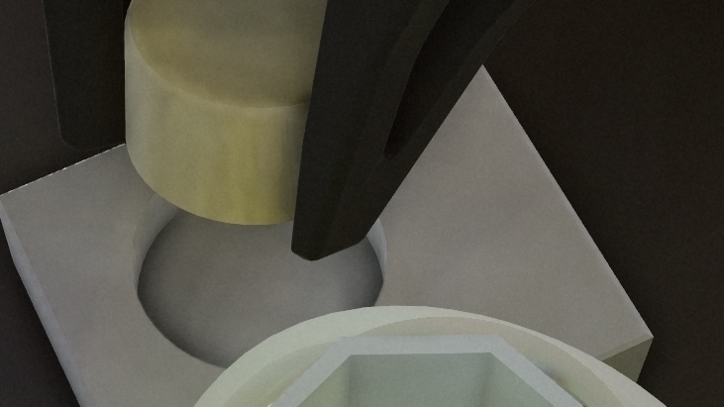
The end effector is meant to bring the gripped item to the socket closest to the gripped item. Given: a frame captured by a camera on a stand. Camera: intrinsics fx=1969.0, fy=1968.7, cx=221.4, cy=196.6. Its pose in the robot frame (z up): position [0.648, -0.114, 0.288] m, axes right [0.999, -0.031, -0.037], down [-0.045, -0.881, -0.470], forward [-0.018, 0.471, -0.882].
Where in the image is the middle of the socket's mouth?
[258, 254]
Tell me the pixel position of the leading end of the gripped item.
[252, 132]
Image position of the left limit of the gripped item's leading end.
[125, 132]
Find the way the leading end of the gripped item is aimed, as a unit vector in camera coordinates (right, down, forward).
[-0.02, 0.68, 0.73]
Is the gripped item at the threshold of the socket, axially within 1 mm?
No
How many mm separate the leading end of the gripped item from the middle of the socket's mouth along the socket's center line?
36 mm
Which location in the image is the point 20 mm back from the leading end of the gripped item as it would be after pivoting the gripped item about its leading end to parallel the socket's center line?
[249, 52]
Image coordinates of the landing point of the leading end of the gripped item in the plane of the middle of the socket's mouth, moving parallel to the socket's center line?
[258, 253]
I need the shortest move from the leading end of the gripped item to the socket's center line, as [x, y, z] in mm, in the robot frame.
[0.0, -0.3, 0.0]
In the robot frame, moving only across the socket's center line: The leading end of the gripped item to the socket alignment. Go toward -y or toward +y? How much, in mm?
0 mm
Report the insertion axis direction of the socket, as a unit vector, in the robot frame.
[0.00, 0.00, -1.00]
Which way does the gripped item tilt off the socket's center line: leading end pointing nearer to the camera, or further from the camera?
Nearer
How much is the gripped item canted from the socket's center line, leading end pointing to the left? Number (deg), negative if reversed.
4
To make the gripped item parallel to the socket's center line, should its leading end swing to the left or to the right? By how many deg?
Right, 4 degrees
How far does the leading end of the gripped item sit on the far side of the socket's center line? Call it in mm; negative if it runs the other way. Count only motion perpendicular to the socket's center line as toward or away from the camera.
0
